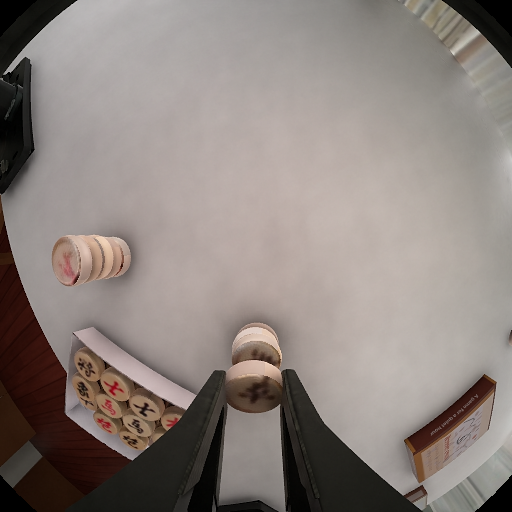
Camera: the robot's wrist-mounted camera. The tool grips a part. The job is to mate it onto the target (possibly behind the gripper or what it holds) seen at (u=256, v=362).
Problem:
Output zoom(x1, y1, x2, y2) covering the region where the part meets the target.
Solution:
zoom(200, 310, 310, 420)
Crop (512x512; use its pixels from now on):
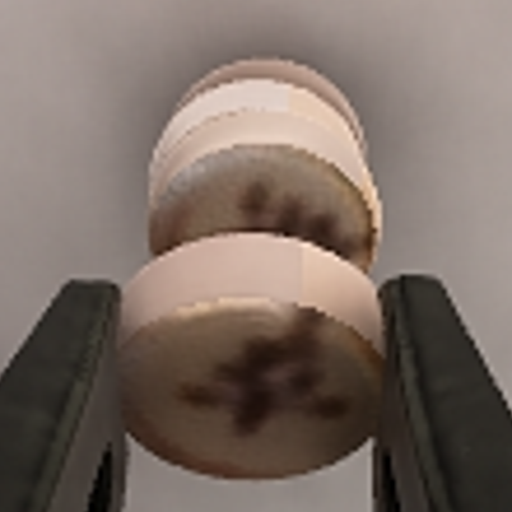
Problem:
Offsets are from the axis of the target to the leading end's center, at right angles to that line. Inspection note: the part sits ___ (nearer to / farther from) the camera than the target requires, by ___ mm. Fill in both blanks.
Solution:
Nearer to, 1.5 mm
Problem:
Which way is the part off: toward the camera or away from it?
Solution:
Toward the camera, 1.5 mm.
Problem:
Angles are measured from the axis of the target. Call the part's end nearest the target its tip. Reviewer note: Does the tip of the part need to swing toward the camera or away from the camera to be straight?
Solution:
The tip needs to swing 8° away from the camera.
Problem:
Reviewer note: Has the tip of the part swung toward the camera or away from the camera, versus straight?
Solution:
The tip has swung 8° toward the camera.
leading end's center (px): (251, 328)
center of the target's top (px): (262, 244)
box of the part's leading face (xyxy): [114, 225, 388, 415]
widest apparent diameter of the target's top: 231 px
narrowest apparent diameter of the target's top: 190 px
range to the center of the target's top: 12.4 cm
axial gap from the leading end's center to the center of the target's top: 18.9 mm
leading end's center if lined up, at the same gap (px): (258, 341)
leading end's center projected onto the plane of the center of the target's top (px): (256, 232)
